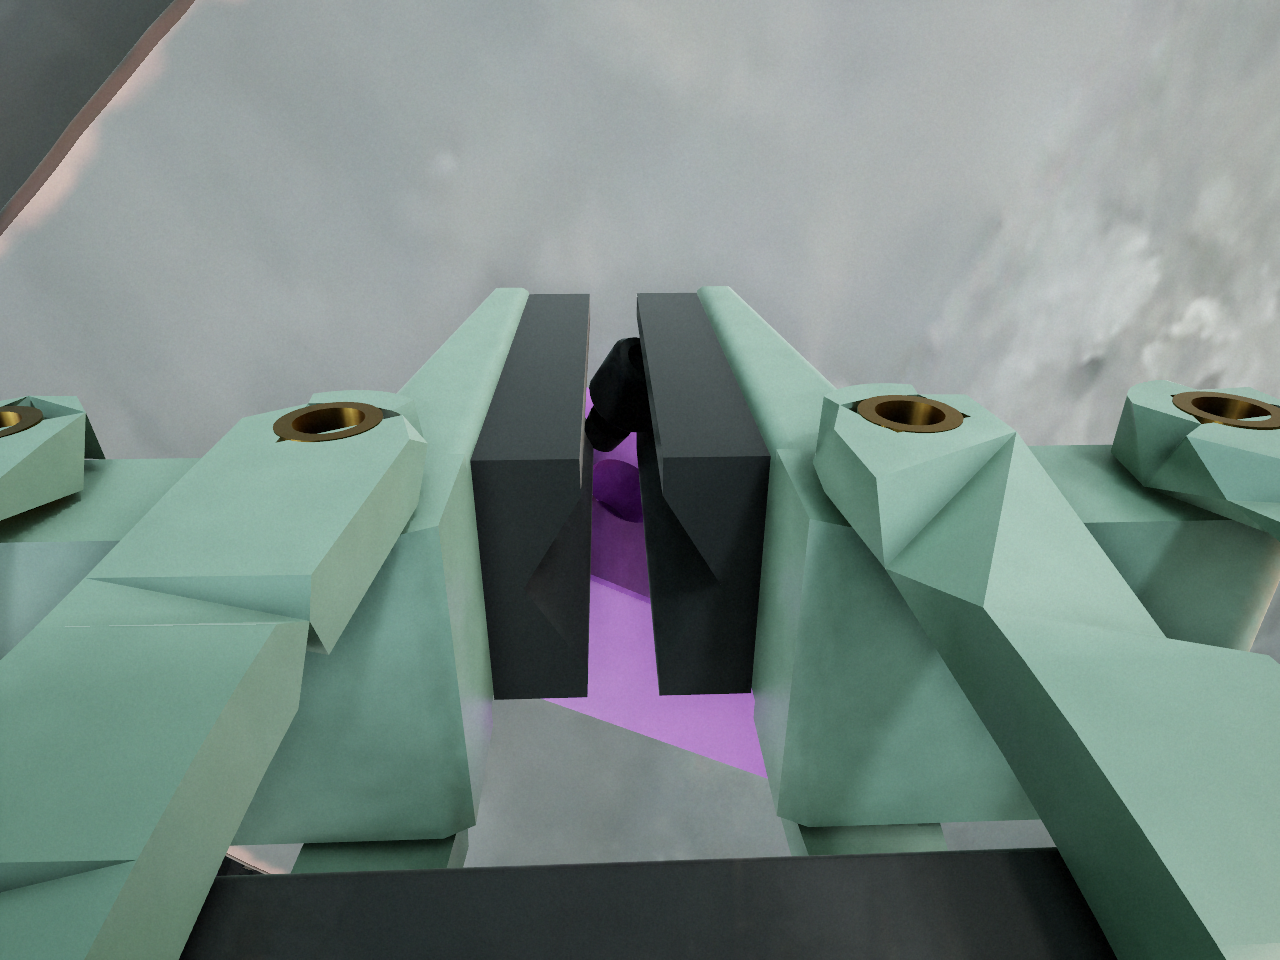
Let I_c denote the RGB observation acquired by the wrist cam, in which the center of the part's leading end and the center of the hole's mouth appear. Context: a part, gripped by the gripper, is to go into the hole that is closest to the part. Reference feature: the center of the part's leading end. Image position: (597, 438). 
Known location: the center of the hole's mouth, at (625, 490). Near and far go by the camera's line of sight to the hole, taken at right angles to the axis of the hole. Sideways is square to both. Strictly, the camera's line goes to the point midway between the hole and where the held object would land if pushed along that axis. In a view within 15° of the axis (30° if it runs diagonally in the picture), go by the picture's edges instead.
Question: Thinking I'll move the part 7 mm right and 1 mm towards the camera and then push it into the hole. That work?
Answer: Yes. It's already straight, so go ahead.
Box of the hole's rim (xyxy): [588, 459, 660, 522]
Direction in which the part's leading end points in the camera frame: [-0.49, 0.60, 0.63]
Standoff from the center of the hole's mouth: 3 mm
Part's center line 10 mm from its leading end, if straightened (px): (632, 385)
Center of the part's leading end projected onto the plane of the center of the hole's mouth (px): (587, 455)
